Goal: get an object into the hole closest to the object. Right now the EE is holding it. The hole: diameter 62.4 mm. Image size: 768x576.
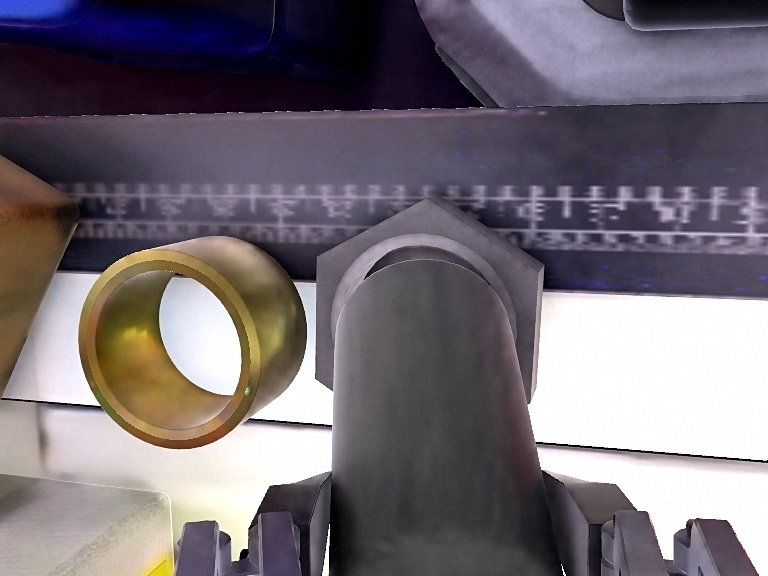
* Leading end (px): (422, 335)
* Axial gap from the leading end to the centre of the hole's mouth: 14.0 mm
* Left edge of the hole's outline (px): (341, 323)
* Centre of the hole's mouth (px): (420, 328)
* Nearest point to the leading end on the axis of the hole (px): (411, 337)
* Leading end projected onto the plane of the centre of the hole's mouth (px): (431, 327)
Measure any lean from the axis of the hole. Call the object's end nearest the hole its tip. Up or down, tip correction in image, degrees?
Down 17°
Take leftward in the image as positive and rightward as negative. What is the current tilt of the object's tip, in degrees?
16°
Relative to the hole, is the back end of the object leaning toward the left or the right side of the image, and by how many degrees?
Toward the right side, 16 degrees
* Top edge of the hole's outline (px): (421, 245)
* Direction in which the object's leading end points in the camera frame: [-0.01, -0.45, 0.89]
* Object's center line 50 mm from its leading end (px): (430, 418)
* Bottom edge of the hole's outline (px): (420, 409)
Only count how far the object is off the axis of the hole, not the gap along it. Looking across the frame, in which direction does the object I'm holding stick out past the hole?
To the right.
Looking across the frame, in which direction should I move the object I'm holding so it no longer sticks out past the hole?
To the left.
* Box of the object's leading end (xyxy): [336, 257, 508, 407]
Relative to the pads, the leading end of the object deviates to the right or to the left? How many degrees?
Left, 1°
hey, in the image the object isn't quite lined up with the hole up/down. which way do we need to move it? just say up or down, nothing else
down
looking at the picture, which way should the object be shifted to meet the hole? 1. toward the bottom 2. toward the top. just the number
1
